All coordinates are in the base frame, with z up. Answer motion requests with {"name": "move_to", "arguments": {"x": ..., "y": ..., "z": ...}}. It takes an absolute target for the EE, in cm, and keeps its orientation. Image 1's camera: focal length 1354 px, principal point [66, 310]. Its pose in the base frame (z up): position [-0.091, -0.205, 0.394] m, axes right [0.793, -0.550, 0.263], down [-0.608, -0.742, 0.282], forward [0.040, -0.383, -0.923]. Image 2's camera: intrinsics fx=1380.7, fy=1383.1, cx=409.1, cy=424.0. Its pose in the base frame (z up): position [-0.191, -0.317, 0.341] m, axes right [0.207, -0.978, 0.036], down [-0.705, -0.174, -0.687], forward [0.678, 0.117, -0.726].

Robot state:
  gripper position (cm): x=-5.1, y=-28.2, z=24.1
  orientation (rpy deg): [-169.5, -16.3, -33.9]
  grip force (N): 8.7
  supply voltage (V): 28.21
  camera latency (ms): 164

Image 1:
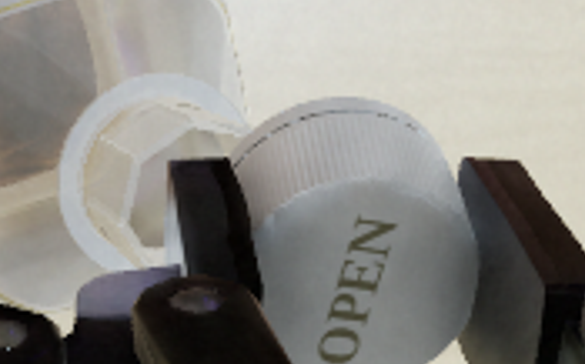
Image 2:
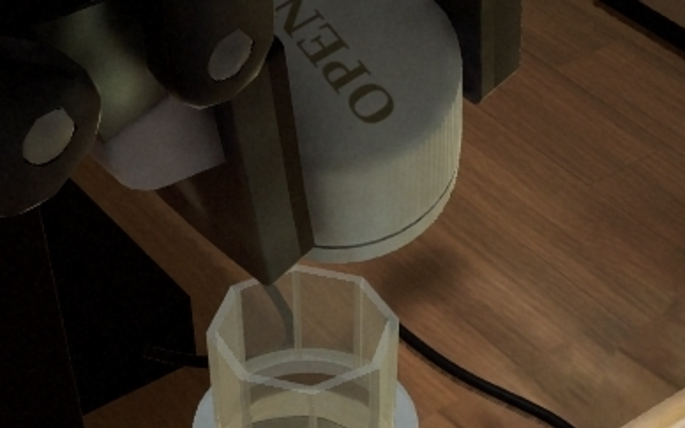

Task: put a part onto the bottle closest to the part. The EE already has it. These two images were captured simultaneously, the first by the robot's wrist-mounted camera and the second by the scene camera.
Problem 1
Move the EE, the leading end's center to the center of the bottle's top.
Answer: {"name": "move_to", "arguments": {"x": -6.1, "y": -28.0, "z": 22.0}}

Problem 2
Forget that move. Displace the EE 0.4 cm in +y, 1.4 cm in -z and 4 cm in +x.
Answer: {"name": "move_to", "arguments": {"x": -1.1, "y": -27.8, "z": 22.7}}
